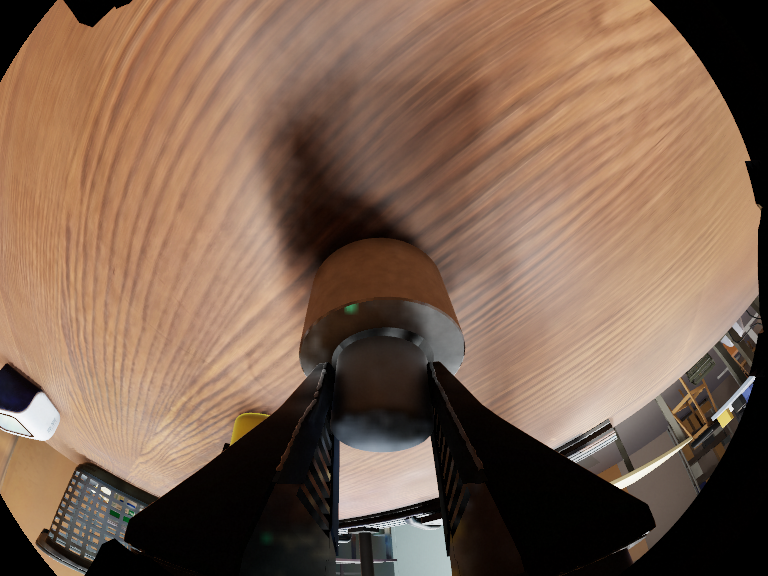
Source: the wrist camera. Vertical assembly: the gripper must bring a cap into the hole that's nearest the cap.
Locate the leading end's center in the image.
(382, 367)
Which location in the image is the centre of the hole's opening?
(383, 364)
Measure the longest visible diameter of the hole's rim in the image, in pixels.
102 px
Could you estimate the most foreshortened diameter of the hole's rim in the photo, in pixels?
65 px
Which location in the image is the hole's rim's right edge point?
(433, 359)
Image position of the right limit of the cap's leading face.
(427, 365)
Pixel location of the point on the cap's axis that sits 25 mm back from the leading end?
(382, 430)
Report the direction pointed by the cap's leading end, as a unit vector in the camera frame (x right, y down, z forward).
[0.00, -0.58, 0.81]
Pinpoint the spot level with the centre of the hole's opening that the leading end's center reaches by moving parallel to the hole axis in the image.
(381, 363)
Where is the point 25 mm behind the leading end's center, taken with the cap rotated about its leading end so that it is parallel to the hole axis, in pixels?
(387, 430)
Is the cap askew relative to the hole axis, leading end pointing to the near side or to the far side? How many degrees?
far side, 1 degree
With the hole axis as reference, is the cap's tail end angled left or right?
left
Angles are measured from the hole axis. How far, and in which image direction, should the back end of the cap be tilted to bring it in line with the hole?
3° to the right
